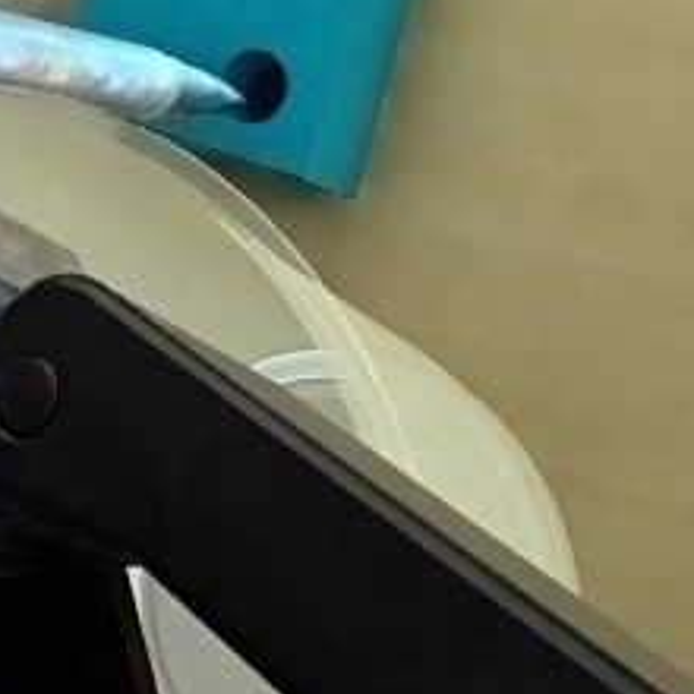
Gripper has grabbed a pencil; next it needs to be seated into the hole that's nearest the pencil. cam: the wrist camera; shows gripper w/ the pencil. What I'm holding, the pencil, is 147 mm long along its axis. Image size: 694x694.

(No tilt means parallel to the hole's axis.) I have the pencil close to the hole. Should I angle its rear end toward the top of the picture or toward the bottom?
Top

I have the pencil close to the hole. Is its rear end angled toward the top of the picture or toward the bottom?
Bottom

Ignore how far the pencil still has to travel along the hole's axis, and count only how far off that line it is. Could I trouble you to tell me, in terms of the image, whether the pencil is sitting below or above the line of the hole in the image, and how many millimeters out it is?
Below, 2.7 mm

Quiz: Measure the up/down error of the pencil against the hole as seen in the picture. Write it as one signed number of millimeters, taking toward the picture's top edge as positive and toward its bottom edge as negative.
-2.7 mm

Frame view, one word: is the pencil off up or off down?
down
